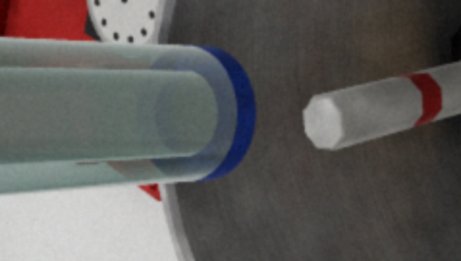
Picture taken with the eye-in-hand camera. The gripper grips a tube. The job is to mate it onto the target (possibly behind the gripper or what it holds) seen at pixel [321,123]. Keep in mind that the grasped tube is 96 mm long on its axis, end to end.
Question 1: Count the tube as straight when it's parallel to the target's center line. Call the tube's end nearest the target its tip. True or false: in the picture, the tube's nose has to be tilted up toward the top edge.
True
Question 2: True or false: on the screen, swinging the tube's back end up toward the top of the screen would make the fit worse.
True
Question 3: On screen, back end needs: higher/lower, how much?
Lower, 8°
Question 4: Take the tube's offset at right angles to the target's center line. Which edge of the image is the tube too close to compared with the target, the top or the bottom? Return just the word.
top
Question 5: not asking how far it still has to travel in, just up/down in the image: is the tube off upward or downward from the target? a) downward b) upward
b
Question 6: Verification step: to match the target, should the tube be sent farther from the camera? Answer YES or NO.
NO
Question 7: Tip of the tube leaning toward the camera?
No
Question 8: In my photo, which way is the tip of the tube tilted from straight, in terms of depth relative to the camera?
Away from the camera
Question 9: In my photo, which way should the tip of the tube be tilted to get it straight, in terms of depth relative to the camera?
Toward the camera
